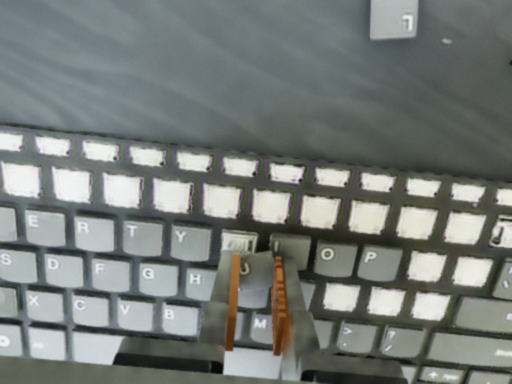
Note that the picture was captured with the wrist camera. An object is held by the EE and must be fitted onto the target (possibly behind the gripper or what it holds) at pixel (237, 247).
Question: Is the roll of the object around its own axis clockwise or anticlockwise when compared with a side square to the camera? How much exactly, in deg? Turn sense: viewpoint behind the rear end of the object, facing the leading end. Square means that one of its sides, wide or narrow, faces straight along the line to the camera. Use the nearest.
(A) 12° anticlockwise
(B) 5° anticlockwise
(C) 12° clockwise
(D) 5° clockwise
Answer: A
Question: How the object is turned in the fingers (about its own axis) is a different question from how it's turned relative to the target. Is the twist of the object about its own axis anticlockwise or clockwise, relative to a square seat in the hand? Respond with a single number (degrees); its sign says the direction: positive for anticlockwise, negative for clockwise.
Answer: 18
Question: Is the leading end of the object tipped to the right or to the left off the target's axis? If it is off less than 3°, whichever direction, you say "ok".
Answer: ok
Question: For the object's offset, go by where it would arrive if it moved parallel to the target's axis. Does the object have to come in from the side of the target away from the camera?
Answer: Yes
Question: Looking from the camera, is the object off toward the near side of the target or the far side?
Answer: Far side
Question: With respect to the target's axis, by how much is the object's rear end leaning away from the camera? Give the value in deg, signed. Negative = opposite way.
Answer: 0
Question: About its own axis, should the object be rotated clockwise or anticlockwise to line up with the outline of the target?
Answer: Clockwise
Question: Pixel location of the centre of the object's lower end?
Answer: (255, 270)
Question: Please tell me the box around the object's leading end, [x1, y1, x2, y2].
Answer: [232, 250, 279, 290]
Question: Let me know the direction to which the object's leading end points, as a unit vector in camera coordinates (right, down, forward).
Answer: [0.00, -0.41, 0.91]
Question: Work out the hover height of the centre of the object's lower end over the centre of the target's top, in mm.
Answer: 7.8 mm
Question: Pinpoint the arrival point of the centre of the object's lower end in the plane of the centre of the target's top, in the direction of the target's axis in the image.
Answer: (256, 259)
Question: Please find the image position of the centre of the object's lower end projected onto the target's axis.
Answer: (236, 257)
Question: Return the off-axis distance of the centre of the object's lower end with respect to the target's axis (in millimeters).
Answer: 9.3 mm
